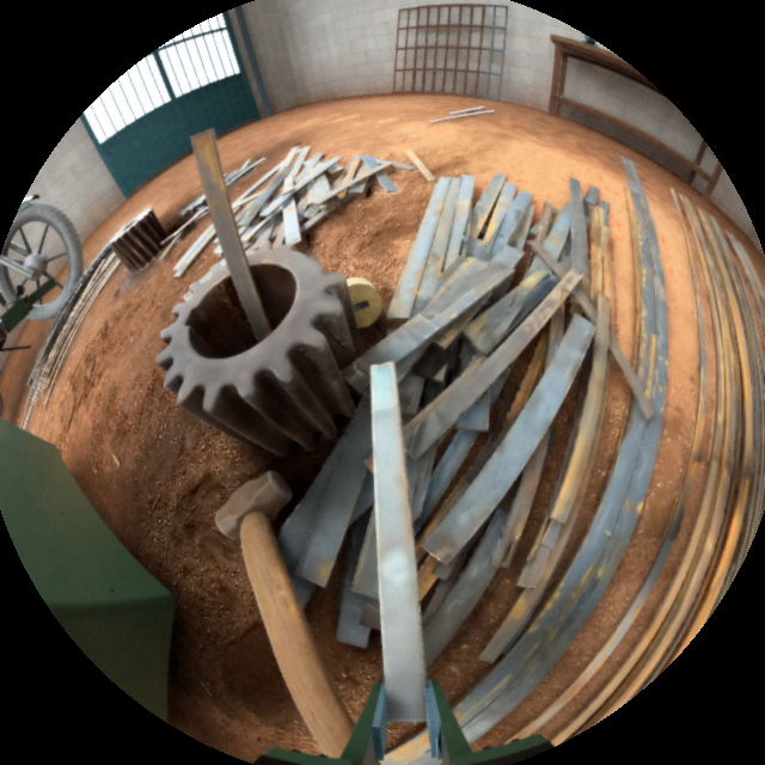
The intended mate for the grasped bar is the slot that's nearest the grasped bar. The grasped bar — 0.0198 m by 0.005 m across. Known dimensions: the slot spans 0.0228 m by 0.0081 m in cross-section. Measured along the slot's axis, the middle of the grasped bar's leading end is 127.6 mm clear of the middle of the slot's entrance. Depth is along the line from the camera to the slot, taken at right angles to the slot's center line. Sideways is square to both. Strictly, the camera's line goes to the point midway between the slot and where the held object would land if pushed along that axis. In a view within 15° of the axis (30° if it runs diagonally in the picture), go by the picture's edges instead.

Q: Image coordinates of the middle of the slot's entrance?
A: x=359, y=306
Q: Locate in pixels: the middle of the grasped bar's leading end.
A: x=382, y=365
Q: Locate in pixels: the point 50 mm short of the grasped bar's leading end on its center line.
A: x=386, y=417
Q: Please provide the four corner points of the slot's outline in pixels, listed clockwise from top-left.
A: x=348, y=307, x=366, y=300, x=369, y=305, x=351, y=313
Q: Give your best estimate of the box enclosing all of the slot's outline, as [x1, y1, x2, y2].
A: [348, 300, 369, 313]
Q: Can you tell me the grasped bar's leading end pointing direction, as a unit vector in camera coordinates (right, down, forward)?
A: [-0.05, -0.74, 0.67]
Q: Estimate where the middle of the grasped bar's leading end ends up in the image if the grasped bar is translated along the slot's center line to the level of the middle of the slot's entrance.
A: x=359, y=311
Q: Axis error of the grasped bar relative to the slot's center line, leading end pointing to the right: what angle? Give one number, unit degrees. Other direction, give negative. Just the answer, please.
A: 13.2
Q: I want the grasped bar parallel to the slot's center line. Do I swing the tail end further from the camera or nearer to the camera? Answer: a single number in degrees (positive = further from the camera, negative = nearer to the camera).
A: -8.5
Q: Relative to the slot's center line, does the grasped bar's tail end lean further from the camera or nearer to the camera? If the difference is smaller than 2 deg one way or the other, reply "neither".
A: Further
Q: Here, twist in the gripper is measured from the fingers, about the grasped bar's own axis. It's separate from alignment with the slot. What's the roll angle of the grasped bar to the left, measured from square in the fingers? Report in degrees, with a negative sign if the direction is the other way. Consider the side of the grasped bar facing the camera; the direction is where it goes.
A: 7.3
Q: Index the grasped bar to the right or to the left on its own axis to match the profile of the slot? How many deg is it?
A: Left, 5.3 deg
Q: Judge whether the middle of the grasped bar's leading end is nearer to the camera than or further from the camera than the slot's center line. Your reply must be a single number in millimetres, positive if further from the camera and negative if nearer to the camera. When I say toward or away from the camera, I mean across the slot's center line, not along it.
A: 5.3
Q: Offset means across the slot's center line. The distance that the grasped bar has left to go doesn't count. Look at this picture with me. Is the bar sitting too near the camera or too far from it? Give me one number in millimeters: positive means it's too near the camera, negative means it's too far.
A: -5.3 mm
